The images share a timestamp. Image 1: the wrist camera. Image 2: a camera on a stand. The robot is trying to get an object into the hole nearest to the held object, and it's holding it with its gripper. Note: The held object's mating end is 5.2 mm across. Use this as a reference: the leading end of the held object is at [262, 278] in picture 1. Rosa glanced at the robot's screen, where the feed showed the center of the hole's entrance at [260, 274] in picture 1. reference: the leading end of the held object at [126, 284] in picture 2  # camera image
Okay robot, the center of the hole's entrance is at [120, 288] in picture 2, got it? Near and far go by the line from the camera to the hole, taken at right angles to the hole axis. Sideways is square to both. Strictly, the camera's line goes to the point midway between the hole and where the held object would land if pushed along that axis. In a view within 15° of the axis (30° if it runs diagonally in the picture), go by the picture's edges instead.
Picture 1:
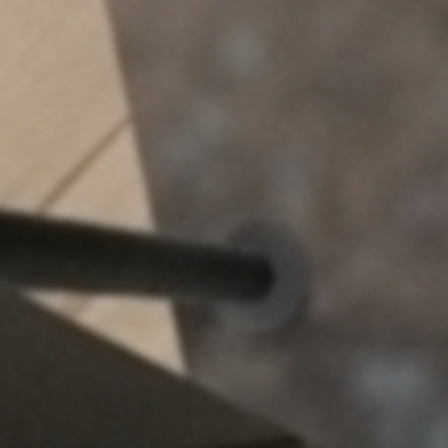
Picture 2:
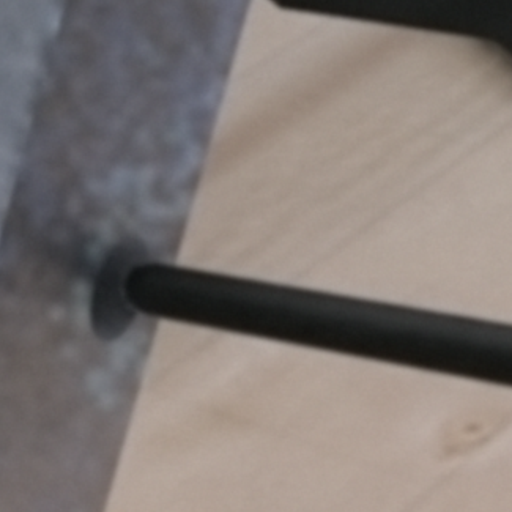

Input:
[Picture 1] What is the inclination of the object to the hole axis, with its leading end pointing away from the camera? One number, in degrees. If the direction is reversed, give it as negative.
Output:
-0.8
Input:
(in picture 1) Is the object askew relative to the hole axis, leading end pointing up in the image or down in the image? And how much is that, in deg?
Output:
up, 9.9°
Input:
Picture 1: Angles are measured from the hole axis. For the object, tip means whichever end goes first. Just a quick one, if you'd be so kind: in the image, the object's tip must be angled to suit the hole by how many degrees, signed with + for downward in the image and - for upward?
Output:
+9.9°
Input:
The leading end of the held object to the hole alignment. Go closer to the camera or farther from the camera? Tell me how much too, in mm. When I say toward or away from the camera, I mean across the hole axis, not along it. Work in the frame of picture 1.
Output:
farther, 1 mm
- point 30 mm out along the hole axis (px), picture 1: [93, 189]
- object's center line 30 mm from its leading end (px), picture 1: [60, 257]
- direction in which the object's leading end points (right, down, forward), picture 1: [0.56, 0.09, 0.82]
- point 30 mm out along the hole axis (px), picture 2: [413, 384]
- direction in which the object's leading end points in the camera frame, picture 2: [-0.93, -0.18, 0.33]
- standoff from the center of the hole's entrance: 1 mm
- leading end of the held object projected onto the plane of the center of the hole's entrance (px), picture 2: [120, 282]
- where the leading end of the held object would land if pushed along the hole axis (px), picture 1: [265, 279]
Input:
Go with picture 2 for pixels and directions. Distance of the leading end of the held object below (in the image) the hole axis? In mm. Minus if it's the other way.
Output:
-1
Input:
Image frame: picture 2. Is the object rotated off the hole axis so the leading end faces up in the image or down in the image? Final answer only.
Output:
down
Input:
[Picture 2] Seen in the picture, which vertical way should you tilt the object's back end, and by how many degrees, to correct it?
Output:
Down, 7.1°
